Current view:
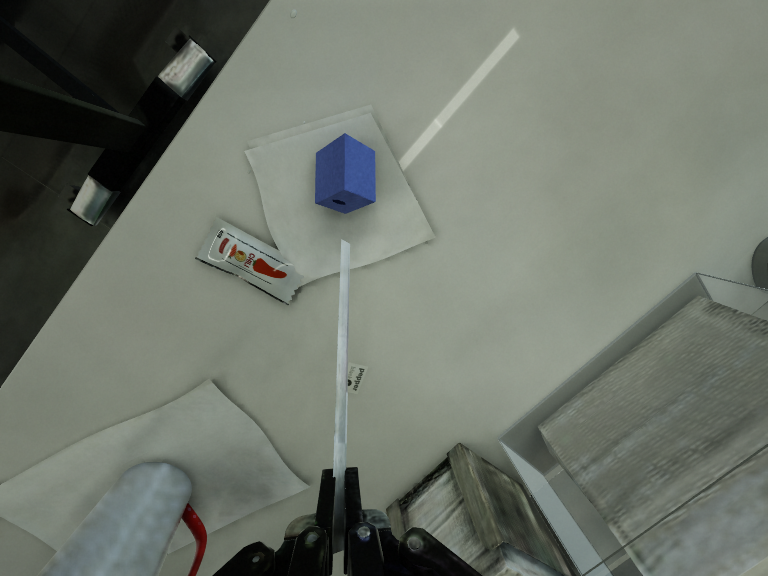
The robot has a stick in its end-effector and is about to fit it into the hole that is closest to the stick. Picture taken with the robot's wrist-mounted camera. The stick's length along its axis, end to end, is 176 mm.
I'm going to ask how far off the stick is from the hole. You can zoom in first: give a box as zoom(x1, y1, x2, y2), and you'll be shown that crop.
zoom(290, 190, 400, 300)
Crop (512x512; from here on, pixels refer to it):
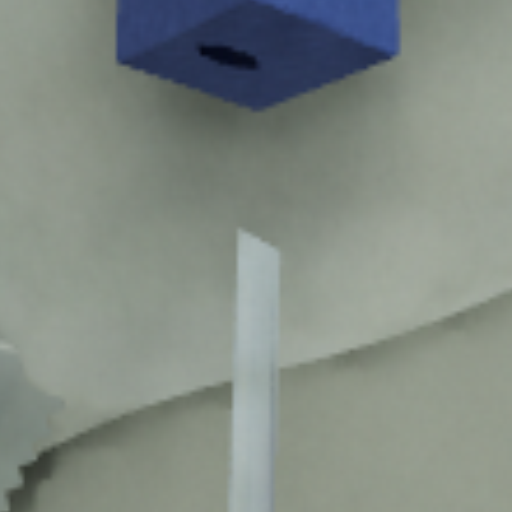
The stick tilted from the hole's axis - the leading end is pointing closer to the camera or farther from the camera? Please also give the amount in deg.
farther, 21.3°
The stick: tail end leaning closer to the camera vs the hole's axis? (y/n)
yes
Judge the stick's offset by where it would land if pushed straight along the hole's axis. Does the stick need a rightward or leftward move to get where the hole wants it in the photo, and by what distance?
Leftward, 5.1 mm
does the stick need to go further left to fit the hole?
yes
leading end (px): [259, 240]
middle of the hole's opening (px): [228, 56]
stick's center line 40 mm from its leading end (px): [253, 462]
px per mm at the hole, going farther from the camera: 2.5
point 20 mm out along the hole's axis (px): [227, 176]
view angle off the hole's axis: 67.2°
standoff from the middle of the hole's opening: 30.4 mm
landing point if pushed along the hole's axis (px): [260, 56]
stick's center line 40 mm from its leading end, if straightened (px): [258, 490]
